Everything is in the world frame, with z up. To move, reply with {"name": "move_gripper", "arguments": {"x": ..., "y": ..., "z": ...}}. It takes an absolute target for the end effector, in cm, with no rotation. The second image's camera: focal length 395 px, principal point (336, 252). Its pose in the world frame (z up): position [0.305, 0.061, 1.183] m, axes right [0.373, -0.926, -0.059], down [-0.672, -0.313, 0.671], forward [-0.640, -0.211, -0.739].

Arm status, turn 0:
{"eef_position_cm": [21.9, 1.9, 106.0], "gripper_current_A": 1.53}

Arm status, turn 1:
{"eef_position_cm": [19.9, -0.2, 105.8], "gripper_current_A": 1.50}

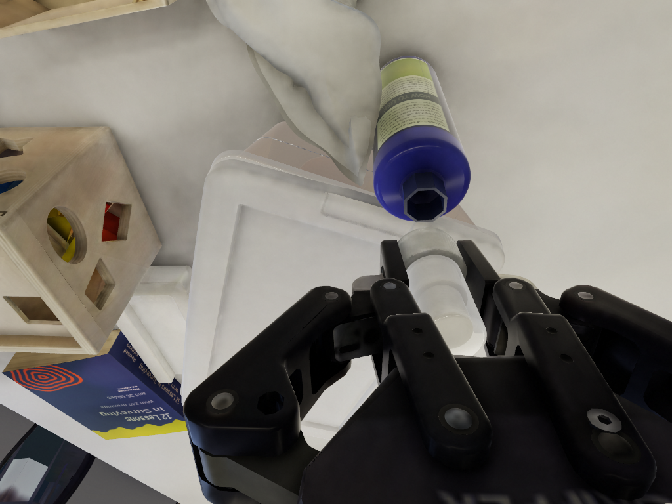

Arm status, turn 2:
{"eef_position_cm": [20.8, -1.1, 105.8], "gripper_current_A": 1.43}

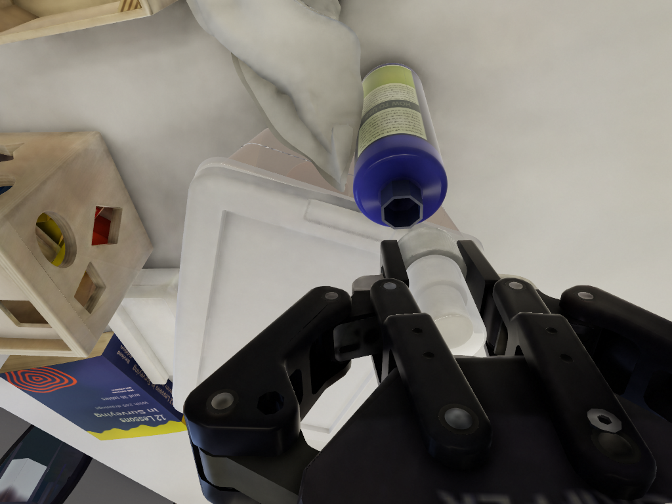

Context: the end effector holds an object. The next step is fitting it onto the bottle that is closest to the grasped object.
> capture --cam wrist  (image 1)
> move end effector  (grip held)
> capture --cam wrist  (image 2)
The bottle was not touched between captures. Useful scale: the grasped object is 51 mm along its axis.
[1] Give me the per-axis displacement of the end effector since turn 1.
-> [0.9, -0.9, 0.0]
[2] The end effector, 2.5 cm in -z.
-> {"name": "move_gripper", "arguments": {"x": 20.8, "y": -1.1, "z": 103.3}}
